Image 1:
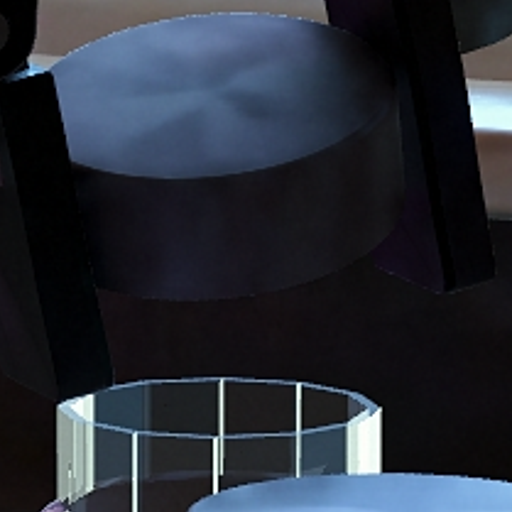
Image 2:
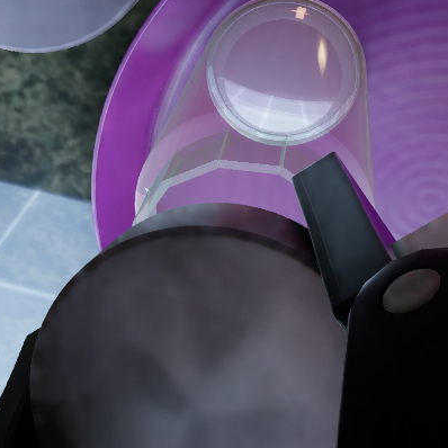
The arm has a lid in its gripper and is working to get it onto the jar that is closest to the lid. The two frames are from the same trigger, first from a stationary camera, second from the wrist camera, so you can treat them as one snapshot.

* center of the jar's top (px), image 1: (219, 407)
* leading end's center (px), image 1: (218, 211)
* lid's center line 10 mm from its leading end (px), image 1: (210, 133)
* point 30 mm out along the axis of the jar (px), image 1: (219, 148)
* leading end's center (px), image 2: (220, 358)
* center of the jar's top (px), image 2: (240, 262)
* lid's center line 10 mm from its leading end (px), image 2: (210, 391)
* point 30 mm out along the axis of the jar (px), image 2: (211, 396)
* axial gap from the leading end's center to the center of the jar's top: 22.8 mm
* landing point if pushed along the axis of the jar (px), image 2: (241, 263)
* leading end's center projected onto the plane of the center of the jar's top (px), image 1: (218, 406)
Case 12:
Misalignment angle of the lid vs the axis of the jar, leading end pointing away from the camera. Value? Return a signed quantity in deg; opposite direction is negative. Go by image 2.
+19
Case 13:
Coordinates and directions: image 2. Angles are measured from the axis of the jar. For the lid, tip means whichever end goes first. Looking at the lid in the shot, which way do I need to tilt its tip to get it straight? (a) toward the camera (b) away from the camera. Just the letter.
a
